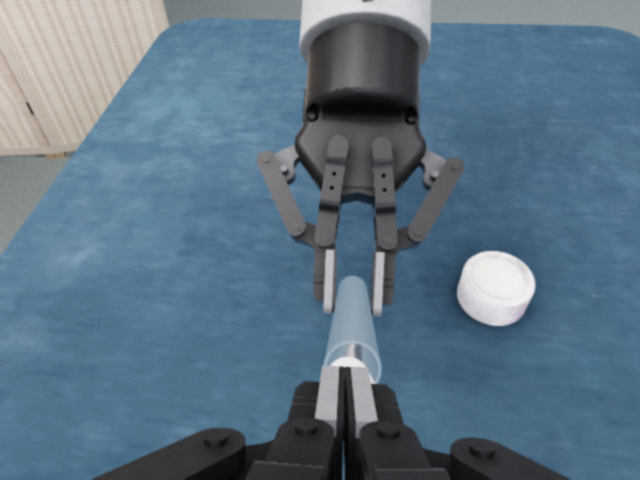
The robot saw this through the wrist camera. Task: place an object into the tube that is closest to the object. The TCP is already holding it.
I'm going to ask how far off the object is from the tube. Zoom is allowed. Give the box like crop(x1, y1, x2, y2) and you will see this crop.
crop(290, 340, 410, 460)
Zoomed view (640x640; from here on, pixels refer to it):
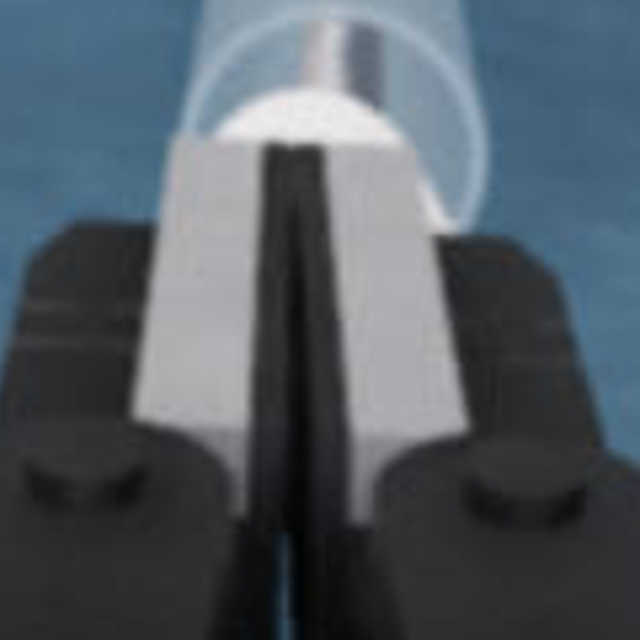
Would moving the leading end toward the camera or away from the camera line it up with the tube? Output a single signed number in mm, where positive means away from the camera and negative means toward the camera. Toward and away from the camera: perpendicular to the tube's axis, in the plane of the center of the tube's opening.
-1.6
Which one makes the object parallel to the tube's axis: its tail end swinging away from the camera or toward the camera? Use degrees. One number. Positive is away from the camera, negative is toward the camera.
1
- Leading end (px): (307, 199)
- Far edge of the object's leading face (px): (308, 313)
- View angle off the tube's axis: 17 degrees
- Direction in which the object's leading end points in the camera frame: [0.06, -0.03, 1.00]
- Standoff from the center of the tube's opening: 4.1 mm
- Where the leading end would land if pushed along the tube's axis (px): (308, 180)
